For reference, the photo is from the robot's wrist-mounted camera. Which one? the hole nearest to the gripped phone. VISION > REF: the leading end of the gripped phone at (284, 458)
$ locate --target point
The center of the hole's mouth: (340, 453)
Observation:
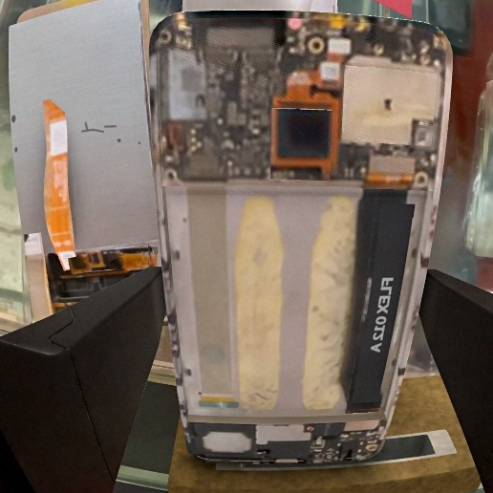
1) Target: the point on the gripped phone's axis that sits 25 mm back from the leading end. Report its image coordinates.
(287, 412)

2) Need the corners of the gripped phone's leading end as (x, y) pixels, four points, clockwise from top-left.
(199, 450), (366, 447), (369, 460), (198, 462)

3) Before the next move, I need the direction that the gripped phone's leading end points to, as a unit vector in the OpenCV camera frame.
[-0.02, 0.94, 0.34]

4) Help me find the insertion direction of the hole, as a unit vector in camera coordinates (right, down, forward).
[-0.02, 0.94, 0.34]

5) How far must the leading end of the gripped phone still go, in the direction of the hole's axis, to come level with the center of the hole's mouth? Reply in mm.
2 mm

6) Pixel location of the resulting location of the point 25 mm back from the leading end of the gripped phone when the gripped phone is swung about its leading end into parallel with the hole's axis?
(287, 412)

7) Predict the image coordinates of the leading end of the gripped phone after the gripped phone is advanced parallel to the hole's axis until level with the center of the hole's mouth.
(284, 461)

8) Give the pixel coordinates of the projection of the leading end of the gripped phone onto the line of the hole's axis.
(341, 449)

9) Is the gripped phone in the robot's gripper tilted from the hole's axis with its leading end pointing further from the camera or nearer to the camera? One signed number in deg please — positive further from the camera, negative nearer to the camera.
0

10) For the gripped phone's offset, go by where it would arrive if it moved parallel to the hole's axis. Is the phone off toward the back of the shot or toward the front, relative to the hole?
Toward the front

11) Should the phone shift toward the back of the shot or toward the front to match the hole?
Toward the back

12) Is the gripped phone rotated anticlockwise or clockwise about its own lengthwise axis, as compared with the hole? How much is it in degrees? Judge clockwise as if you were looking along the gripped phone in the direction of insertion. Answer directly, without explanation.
clockwise, 1 degree

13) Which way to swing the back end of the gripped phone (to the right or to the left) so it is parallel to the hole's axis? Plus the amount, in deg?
0 degrees

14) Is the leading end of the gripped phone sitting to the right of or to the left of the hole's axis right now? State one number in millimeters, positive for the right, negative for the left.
-20

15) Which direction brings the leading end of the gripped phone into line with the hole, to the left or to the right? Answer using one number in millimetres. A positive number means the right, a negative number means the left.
20

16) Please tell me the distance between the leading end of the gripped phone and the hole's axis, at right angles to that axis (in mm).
21 mm
